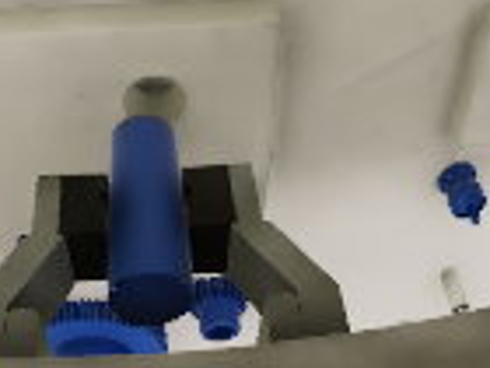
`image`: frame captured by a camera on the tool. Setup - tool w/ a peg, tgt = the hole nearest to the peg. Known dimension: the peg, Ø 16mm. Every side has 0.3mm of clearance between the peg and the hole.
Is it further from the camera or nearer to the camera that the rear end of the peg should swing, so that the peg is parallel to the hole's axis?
further

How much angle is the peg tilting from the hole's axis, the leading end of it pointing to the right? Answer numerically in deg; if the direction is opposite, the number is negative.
-1

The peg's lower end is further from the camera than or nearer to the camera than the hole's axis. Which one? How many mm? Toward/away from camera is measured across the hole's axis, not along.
4.4 mm nearer

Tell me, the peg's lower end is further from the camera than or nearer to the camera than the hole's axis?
nearer

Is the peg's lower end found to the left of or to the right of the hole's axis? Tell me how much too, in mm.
3.1 mm left
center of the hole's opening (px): [154, 101]
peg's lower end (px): [143, 140]
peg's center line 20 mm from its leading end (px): [146, 197]
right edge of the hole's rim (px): [186, 100]
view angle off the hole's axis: 40 degrees
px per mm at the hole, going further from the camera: 2.9
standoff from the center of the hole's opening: 19.3 mm
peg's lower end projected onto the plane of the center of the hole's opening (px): [142, 89]
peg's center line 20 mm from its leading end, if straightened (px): [144, 203]
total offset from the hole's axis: 5.4 mm
